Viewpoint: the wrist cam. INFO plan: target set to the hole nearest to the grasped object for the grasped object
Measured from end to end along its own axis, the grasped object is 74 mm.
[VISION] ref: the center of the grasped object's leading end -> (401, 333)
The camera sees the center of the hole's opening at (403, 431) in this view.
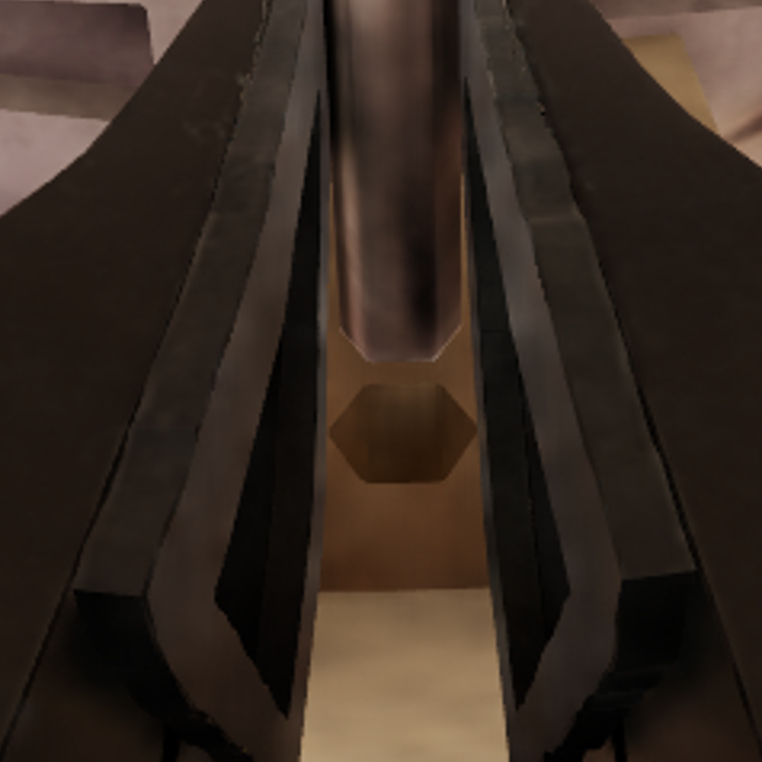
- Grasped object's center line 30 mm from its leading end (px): (393, 67)
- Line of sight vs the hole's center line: 37°
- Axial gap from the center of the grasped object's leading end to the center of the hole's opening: 16.3 mm
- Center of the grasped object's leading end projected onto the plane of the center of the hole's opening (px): (403, 433)
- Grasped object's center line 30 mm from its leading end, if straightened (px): (394, 87)
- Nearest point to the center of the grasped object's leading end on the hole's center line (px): (400, 331)
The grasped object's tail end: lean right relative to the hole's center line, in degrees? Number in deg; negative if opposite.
0
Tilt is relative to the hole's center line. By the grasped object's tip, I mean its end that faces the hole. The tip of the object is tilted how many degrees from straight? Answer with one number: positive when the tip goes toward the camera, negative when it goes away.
+6°
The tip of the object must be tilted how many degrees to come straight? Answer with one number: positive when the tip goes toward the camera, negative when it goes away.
-6°
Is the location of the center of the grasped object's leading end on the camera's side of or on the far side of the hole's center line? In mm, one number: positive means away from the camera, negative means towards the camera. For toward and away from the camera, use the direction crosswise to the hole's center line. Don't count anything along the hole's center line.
-0.3
